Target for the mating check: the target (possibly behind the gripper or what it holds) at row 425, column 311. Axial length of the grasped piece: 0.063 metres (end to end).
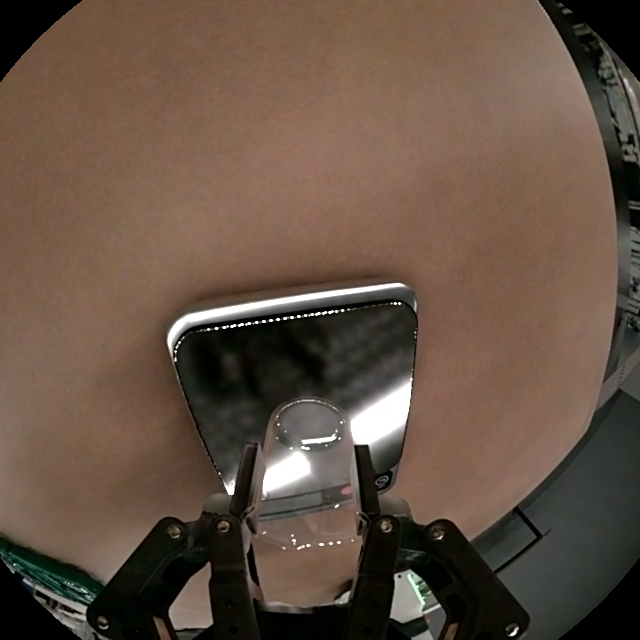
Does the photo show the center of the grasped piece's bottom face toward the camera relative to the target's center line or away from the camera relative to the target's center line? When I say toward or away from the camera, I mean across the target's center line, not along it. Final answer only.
toward
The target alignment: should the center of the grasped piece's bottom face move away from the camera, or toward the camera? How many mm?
away, 16.1 mm
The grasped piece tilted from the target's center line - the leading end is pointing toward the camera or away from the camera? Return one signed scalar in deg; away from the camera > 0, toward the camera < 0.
-1
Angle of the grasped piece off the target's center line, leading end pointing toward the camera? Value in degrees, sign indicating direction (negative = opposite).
1
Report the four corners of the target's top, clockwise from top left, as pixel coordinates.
[164, 332], [420, 296], [400, 468], [232, 504]
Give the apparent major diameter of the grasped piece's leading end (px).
76 px
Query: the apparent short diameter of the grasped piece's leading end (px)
52 px
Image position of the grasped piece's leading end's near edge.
[300, 395]
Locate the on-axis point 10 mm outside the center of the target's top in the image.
[314, 436]
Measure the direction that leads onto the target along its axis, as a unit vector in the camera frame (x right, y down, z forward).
[-0.23, -0.32, 0.92]
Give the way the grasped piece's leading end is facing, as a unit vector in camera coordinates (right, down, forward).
[0.01, -0.40, 0.92]
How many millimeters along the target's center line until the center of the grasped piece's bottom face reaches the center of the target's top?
15.8 mm
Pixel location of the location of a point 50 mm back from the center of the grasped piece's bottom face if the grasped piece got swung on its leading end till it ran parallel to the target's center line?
[335, 498]
